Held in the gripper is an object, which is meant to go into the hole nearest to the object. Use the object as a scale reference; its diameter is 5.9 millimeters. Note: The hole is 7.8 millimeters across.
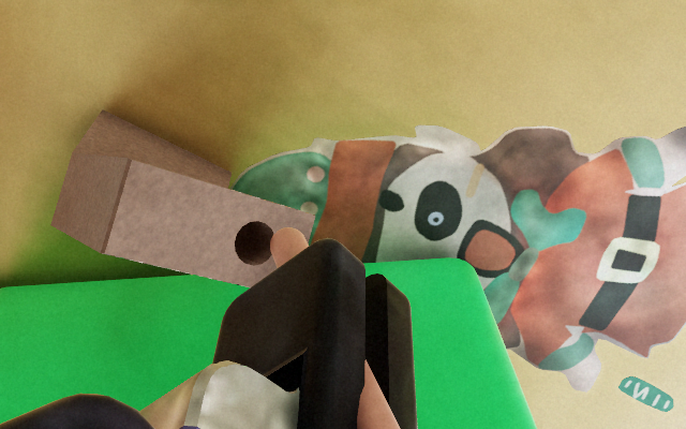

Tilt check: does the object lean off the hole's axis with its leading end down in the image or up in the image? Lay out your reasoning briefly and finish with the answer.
Leading end at (285, 240)
30 mm back along its center line: (327, 333)
If it were straight, that would be at (388, 267)
The difference has a component of 80.4 px down in the image
At about 7.71 px/mm, that's 80.4 / 7.71 = 10.4 mm
Its back end leans asin(10.4 / 30) = 20° that way, so its leading end points up in the image
Answer: Up
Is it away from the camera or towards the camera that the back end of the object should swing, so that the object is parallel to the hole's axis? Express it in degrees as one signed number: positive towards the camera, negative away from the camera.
-10
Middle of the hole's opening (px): (255, 243)
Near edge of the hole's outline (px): (235, 237)
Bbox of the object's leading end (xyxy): [268, 223, 302, 256]
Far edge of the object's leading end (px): (301, 245)
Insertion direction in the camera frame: [-0.51, -0.09, 0.85]
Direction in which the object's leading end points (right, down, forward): [-0.25, -0.37, 0.89]
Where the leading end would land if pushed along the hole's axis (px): (258, 232)
